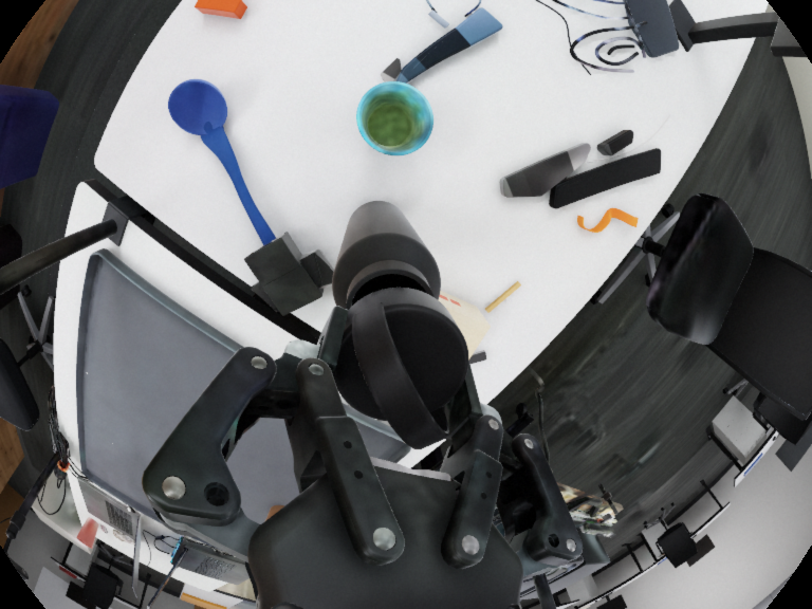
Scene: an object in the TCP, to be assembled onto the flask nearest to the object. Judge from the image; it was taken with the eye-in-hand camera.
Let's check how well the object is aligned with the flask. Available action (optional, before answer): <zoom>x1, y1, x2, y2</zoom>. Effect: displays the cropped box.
<zoom>240, 210, 520, 490</zoom>
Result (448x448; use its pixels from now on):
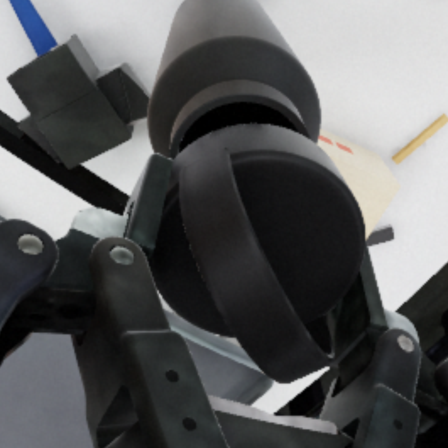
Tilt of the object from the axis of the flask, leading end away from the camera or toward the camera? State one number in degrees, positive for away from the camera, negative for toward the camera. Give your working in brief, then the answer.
If it were straight, the object would be seen about 33° from end-on
It's seen about 29° from end-on
Its tail end leans 33 - 29 = 4° toward the camera, so its leading end points away from the camera
Answer: 4
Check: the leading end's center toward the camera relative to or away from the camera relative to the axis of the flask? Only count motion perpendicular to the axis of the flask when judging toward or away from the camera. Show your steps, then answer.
Leading end at (251, 216), flask at (241, 163)
Gap along the axis ≈ 31.0 mm
Pushed straight on, it lands at (243, 170)
Its miss has a component of 6.5 px away from the camera
Scale that way ≈ 2.51 px/mm
Offset = 6.5 / 2.51 = 2.6 mm
Answer: Away
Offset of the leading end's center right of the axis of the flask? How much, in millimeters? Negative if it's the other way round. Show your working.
Leading end at (251, 216), flask at (241, 163)
Gap along the axis ≈ 31.0 mm
Pushed straight on, it lands at (243, 170)
Its miss has a component of 0.1 px right
Scale that way ≈ 2.81 px/mm
Offset = 0.1 / 2.81 = 0.0 mm
Answer: 0.0
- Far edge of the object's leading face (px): (264, 293)
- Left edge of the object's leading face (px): (154, 233)
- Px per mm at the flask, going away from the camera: 2.5
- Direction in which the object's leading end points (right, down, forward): [-0.12, -0.37, 0.92]
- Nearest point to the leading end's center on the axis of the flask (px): (249, 209)
